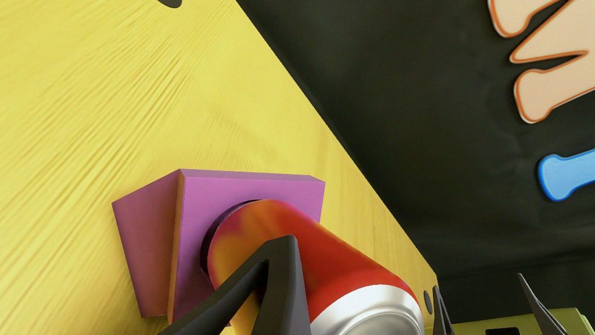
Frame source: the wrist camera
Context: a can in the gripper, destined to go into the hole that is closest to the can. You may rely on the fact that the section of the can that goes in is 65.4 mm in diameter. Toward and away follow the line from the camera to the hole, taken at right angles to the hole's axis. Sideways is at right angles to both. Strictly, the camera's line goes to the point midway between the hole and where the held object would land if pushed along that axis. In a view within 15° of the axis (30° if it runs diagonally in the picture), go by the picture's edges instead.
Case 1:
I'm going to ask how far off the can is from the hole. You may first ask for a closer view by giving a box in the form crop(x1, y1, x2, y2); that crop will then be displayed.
crop(170, 115, 390, 335)
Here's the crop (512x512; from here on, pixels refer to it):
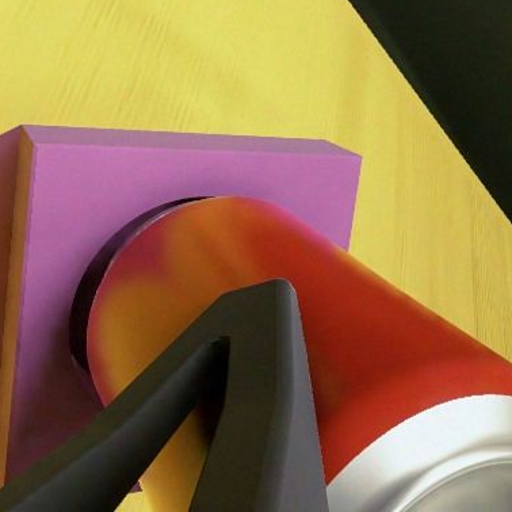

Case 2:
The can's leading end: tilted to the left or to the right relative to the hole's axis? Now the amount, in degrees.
0.2° right

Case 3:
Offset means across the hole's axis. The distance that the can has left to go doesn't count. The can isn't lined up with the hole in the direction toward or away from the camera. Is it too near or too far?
Too near

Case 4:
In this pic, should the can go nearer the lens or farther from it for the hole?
Farther

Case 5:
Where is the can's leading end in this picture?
(196, 293)

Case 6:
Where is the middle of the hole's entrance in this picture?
(192, 312)

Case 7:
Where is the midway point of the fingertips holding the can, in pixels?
(345, 408)

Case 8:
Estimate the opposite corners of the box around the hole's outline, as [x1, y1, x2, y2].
[69, 196, 299, 424]

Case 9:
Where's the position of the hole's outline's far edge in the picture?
(254, 387)

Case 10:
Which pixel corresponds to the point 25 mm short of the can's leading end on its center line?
(230, 334)

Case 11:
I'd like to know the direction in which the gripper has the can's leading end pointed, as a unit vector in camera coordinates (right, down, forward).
[-0.44, -0.19, 0.88]

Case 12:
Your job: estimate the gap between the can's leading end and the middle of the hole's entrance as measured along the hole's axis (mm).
2

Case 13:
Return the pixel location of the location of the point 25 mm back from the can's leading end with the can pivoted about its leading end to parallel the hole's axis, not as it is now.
(230, 333)

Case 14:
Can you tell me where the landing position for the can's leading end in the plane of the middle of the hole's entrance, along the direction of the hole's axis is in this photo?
(194, 290)
